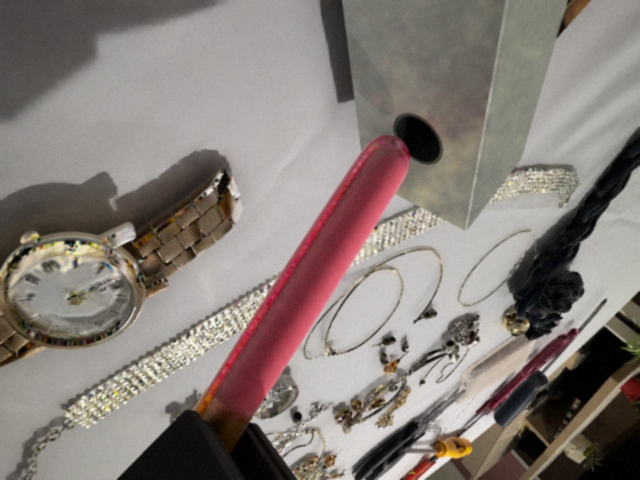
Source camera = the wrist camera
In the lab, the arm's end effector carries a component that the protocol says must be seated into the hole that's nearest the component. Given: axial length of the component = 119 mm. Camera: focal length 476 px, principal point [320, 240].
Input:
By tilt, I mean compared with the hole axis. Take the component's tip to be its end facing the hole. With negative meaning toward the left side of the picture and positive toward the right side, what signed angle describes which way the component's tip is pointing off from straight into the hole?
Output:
-8.3°
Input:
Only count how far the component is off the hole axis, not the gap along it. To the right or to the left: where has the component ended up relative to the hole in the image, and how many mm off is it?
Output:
To the left, 3.2 mm
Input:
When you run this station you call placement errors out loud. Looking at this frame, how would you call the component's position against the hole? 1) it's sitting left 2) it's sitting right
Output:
1
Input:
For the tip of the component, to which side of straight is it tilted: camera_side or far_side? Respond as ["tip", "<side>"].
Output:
["tip", "camera_side"]
